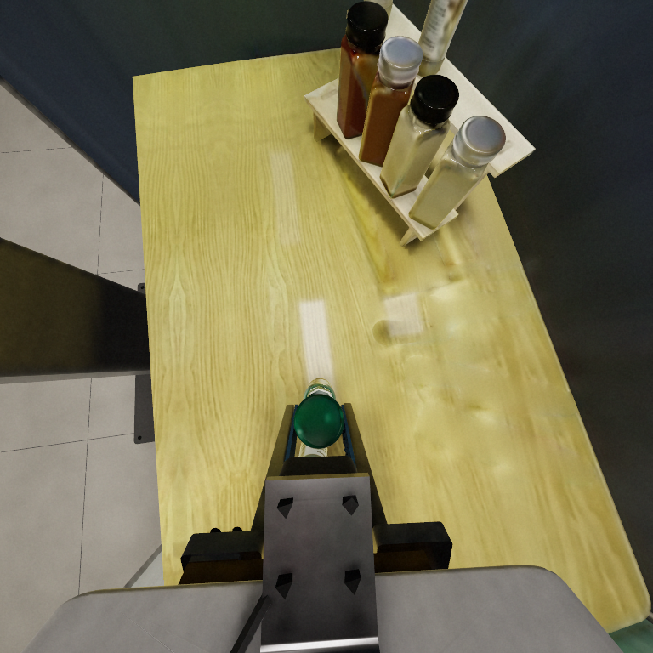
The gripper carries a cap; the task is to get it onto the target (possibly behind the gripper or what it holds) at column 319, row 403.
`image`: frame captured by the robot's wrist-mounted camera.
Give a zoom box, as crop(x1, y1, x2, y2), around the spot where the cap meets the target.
crop(270, 360, 380, 470)
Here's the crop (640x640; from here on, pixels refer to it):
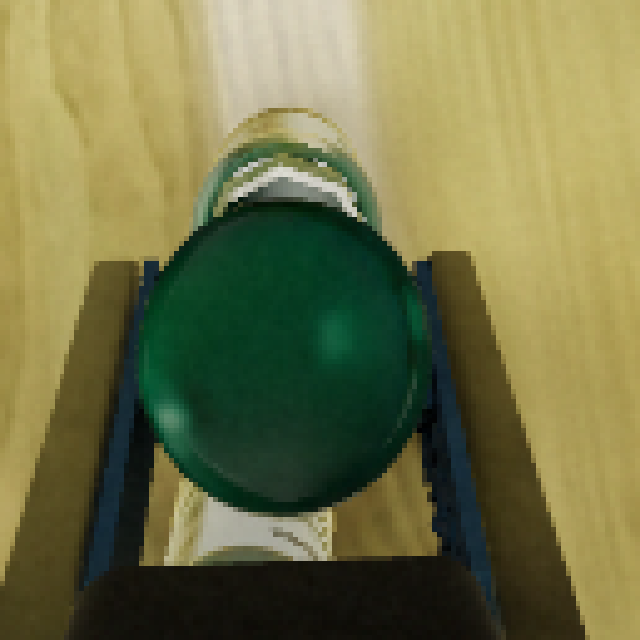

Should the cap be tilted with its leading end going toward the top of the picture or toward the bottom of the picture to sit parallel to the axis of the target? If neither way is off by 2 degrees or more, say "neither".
up

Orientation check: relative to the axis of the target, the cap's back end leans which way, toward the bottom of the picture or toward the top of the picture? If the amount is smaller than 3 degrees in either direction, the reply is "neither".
up

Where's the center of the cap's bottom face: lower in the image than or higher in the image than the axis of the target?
lower

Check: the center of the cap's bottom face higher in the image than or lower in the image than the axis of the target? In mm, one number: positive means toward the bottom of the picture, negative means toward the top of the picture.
8

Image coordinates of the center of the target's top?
x=287, y=256

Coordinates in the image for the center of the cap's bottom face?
x=284, y=372

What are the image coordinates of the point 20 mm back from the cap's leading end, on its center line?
x=284, y=348

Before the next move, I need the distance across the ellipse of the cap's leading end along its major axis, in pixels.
280 px

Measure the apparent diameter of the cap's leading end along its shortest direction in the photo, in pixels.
256 px

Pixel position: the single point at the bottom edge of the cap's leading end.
x=283, y=520

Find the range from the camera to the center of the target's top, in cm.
21.2 cm

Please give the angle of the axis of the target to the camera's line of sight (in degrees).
10 degrees

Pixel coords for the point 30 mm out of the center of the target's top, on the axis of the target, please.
x=286, y=298

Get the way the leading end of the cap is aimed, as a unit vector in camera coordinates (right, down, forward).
[-0.03, 0.54, 0.84]

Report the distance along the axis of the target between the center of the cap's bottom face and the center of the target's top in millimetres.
Can't tell exactly from nearly end-on: about 19 to 41 mm. A side view would help.

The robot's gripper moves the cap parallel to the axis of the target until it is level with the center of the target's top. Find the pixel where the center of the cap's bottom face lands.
x=286, y=310

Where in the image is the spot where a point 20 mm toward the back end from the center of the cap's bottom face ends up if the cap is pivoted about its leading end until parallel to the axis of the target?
x=283, y=420
